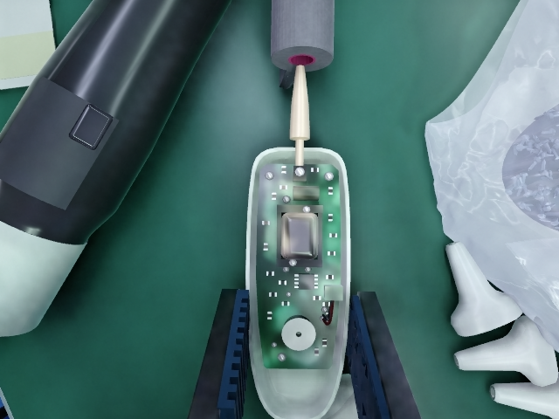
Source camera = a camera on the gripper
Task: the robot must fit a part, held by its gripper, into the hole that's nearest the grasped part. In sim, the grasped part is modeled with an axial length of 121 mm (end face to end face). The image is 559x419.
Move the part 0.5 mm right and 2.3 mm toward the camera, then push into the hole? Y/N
Yes. It's already straight, so go ahead.

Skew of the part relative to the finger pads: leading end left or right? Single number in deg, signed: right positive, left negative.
0
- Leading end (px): x=300, y=66
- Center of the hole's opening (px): x=301, y=60
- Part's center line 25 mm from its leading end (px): x=299, y=140
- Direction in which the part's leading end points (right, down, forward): [0.01, -1.00, 0.02]
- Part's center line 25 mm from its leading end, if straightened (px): x=299, y=140
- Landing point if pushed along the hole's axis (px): x=300, y=63
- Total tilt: 1 degree
